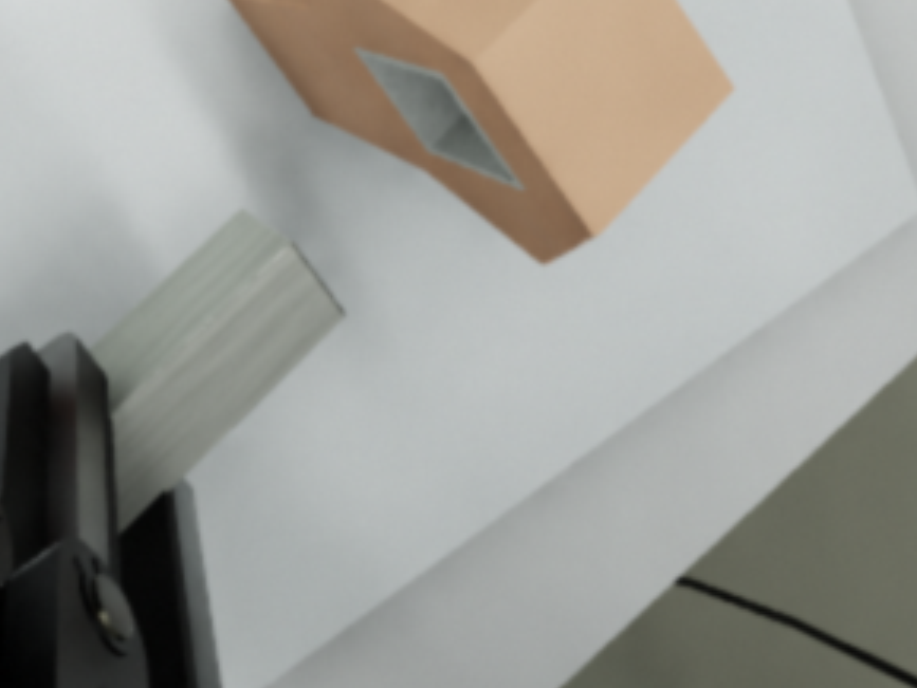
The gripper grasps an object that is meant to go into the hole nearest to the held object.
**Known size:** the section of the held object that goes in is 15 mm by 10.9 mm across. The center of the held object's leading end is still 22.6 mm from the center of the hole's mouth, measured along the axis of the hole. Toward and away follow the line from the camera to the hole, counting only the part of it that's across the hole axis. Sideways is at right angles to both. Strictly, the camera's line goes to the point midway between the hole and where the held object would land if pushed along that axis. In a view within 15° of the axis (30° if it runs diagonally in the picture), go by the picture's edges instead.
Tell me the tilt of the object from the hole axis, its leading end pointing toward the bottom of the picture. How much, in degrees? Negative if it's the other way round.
+1

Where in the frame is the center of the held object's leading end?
[293, 258]

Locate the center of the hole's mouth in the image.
[434, 115]

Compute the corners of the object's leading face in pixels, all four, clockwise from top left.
[242, 206], [293, 240], [347, 314], [292, 274]

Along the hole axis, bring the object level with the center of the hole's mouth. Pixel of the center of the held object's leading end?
[429, 125]
